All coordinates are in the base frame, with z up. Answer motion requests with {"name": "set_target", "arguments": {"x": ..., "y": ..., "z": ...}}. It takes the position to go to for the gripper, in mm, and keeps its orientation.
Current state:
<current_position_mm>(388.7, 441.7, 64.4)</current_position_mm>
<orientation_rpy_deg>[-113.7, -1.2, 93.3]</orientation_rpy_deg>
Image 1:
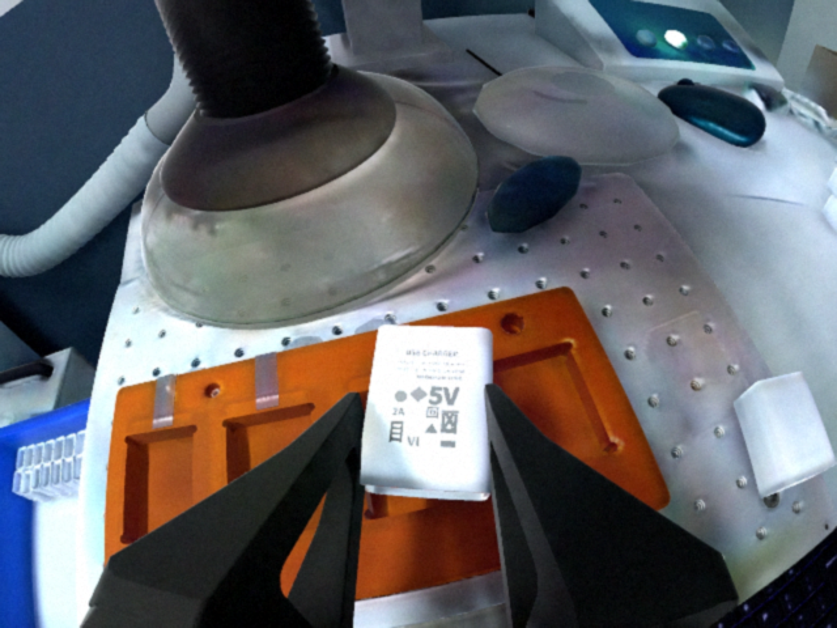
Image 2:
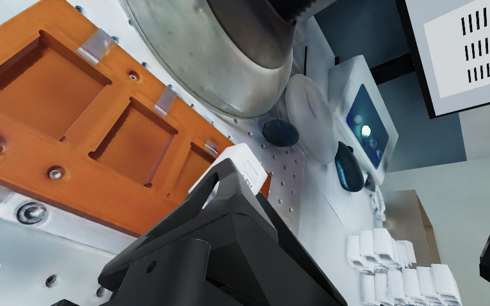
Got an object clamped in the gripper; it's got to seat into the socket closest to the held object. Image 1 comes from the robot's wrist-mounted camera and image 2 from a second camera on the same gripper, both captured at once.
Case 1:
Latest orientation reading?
[-113.7, -1.2, 93.3]
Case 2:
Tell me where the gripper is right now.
(388.7, 441.7, 64.4)
